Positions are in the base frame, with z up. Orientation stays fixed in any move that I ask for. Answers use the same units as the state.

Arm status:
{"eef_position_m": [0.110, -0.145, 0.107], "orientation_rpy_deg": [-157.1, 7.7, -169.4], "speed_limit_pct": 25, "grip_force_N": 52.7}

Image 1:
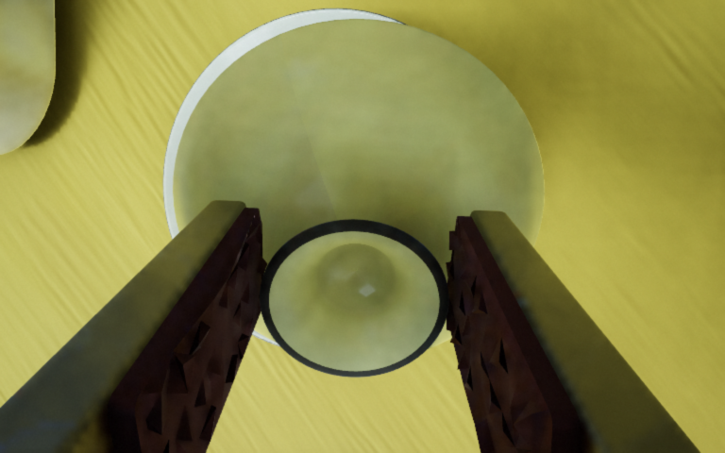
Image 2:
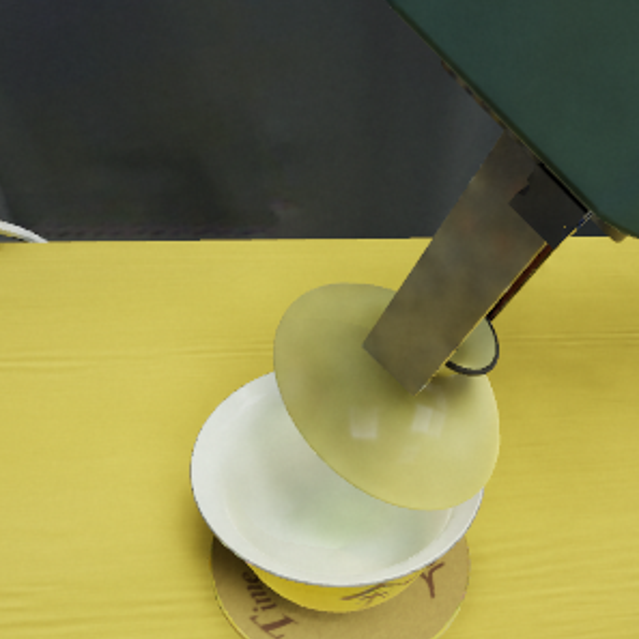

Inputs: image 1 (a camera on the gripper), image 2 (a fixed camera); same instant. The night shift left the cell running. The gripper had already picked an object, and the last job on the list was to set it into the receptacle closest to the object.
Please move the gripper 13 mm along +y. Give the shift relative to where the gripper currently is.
[0.000, 0.013, 0.000]
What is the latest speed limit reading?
25%
